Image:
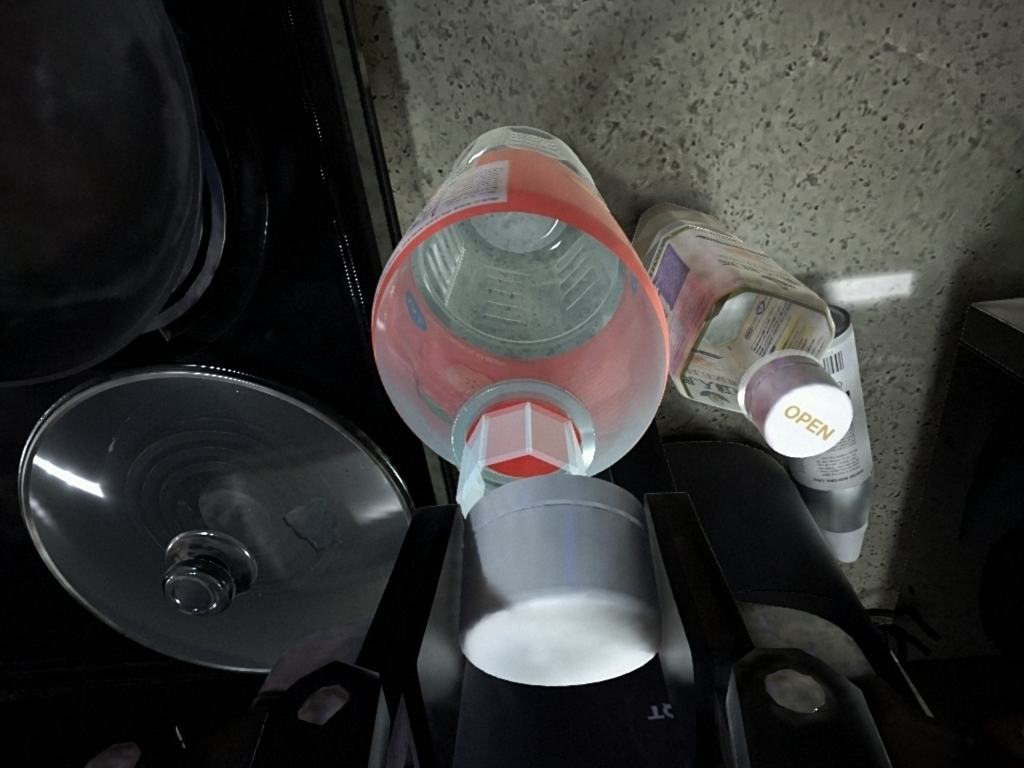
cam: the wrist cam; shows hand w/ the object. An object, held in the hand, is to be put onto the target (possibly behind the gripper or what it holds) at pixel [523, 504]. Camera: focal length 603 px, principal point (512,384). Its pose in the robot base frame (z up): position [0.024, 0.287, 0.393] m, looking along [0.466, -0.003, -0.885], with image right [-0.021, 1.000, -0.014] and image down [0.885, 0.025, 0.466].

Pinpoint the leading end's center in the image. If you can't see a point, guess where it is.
(555,529)
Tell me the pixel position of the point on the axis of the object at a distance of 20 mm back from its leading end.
(564,646)
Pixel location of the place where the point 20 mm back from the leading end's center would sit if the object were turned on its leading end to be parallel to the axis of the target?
(562,625)
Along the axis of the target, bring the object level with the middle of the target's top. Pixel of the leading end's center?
(551,485)
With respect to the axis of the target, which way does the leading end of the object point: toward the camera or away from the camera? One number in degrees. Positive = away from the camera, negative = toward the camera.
-15
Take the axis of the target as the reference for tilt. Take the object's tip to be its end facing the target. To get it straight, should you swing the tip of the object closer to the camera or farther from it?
farther
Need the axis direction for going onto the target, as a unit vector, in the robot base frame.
[0.00, 0.00, -1.00]
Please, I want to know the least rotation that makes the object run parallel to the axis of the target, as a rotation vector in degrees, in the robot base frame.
[2, -15, 0]
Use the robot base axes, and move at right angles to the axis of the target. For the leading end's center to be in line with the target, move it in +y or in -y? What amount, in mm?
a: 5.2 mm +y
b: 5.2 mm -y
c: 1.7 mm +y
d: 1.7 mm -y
b
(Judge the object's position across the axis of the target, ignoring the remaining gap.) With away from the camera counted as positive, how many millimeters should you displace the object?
4.1 mm
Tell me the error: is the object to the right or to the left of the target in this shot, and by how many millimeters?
To the right, 5.5 millimeters
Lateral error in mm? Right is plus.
5.5 mm
